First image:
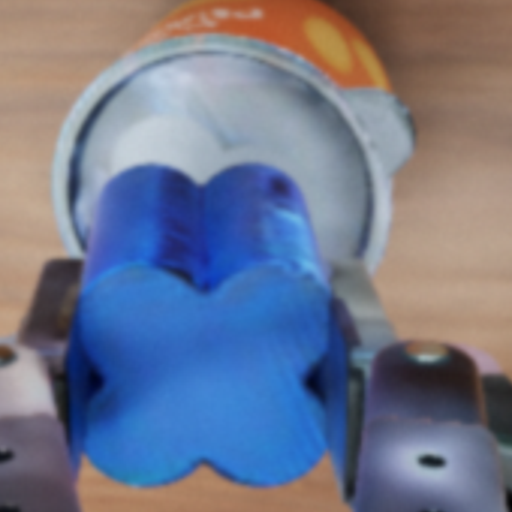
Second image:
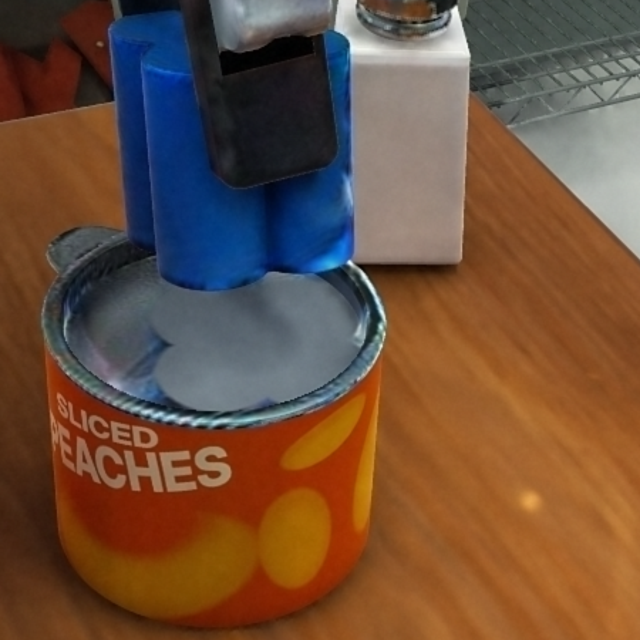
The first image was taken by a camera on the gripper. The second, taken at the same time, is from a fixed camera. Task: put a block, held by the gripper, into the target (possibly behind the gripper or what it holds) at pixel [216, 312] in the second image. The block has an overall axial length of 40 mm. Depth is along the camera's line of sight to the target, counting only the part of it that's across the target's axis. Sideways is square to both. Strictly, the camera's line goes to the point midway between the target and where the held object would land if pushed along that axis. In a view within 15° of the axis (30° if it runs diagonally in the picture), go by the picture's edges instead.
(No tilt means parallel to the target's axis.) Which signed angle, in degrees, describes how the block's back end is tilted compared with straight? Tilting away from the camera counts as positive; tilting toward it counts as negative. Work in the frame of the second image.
+11°

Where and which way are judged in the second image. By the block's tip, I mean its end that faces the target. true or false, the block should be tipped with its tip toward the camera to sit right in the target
false

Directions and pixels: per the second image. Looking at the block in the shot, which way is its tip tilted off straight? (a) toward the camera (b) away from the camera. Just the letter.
a

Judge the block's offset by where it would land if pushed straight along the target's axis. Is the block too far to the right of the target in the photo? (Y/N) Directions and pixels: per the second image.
Y

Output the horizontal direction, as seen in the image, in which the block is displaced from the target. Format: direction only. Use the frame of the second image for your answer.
right

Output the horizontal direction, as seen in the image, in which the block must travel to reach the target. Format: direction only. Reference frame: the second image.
left

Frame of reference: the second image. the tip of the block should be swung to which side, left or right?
left

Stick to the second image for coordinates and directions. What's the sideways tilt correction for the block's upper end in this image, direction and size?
Right, 4°

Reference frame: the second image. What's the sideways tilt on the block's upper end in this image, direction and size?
Left, 4°

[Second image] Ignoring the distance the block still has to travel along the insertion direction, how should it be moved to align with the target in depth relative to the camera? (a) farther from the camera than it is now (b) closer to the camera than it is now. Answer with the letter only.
b
